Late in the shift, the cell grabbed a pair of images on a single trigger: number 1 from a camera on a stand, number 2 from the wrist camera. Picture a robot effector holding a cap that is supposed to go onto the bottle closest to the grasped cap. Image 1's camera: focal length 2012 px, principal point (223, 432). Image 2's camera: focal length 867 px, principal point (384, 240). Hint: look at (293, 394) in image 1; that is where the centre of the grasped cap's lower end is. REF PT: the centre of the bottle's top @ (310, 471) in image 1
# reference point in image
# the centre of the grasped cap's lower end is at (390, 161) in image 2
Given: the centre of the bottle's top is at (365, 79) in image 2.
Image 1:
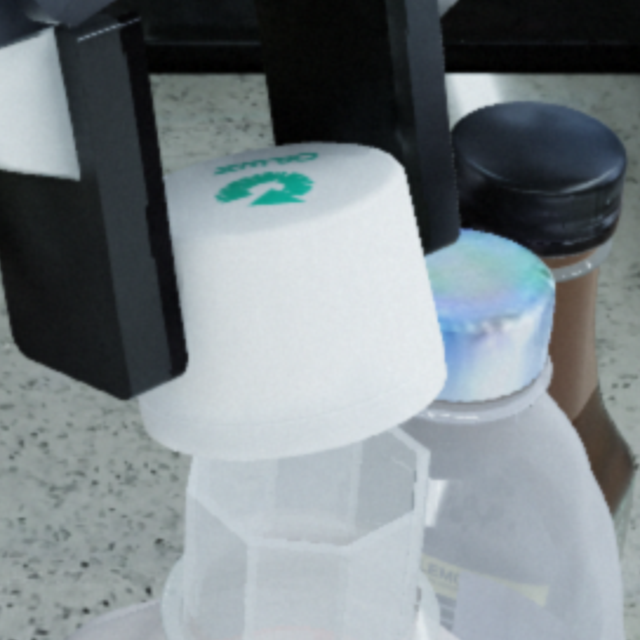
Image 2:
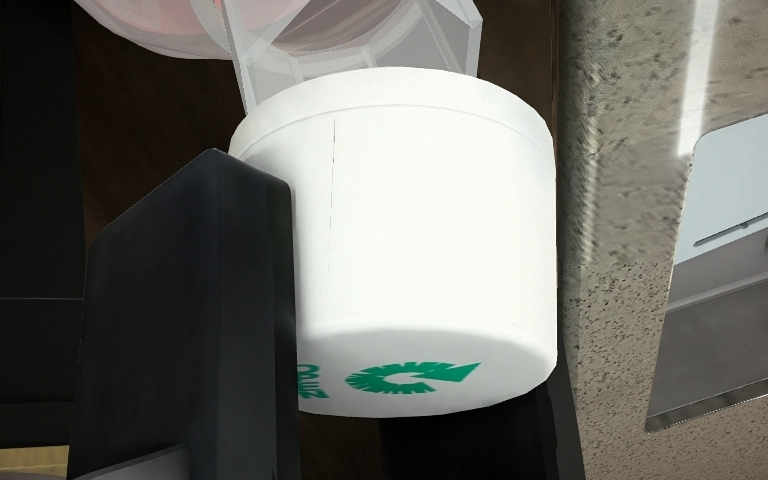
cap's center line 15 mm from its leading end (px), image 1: (269, 263)
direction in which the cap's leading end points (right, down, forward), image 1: [0.18, 0.90, 0.40]
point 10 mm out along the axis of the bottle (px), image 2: (389, 142)
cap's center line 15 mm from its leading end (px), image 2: (393, 297)
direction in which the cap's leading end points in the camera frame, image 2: [-0.02, -0.91, 0.42]
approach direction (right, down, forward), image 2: [-0.26, -0.75, 0.61]
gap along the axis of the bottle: 0.0104 m
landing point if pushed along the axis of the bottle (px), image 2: (365, 95)
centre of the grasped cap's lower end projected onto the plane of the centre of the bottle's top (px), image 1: (289, 469)
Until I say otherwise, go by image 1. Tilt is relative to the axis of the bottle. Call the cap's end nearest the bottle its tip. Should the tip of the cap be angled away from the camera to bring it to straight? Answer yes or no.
yes
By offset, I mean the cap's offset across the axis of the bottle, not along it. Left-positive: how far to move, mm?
-2.3 mm
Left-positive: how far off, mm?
2.3 mm
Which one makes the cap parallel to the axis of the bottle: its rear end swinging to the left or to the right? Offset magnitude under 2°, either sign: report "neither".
right
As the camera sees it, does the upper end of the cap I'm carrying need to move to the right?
Yes
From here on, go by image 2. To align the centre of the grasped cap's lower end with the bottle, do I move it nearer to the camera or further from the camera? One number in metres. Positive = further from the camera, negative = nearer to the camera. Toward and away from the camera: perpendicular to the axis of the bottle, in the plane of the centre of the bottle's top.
-0.0022
